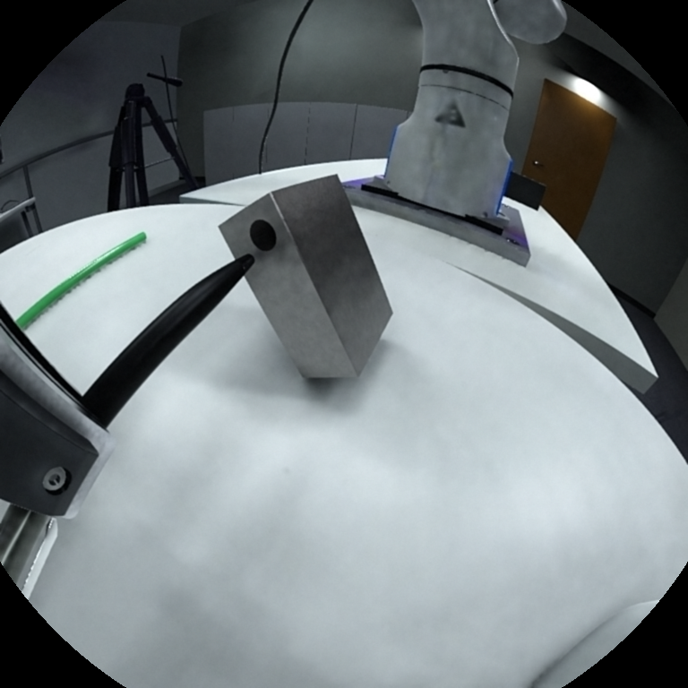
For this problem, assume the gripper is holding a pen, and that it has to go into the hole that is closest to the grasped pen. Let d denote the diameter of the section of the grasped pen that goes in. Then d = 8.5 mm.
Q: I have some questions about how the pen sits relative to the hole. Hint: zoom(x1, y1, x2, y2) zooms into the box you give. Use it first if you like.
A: zoom(160, 180, 310, 330)
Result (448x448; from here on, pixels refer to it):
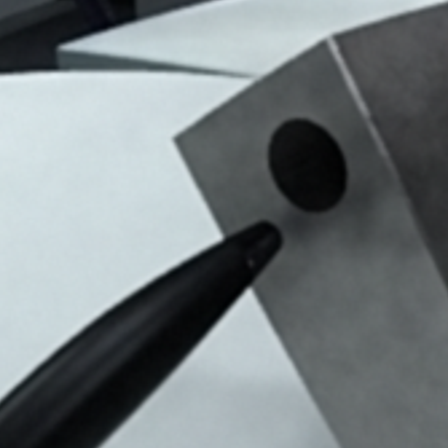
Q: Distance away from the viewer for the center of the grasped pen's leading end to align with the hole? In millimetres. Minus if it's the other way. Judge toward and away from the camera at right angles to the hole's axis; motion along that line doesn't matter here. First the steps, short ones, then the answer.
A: Leading end at (270, 234), hole at (306, 166)
Gap along the axis ≈ 1.5 mm
Pushed straight in, it lands at (280, 228)
Its miss has a component of 53.1 px away from the viewer
Scale that way ≈ 7.28 px/mm
Offset = 53.1 / 7.28 = 7.3 mm
Final answer: -7.3
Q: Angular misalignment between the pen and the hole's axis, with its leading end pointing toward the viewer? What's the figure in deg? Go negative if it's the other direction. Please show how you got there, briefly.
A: If it were straight, the pen would be seen about 48° from end-on
It's seen about 52° from end-on
Its back end leans 52 - 48 = 4° away from the viewer, so its leading end points toward the viewer
Final answer: 4
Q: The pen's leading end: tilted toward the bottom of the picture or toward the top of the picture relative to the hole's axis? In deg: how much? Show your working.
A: Leading end at (270, 234)
20 mm back along its center line: (128, 352)
If it were straight, that would be at (123, 332)
The difference has a component of 20.1 px toward the bottom of the picture
At about 11.54 px/mm, that's 20.1 / 11.54 = 1.7 mm
Its back end leans asin(1.7 / 20) = 5° that way, so its leading end points toward the top of the picture
Final answer: up, 5°
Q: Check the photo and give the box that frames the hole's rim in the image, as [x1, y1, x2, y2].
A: [267, 118, 347, 213]
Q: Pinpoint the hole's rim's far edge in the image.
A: (275, 184)
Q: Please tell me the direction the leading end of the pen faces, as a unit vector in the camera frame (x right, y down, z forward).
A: [0.42, -0.67, 0.61]
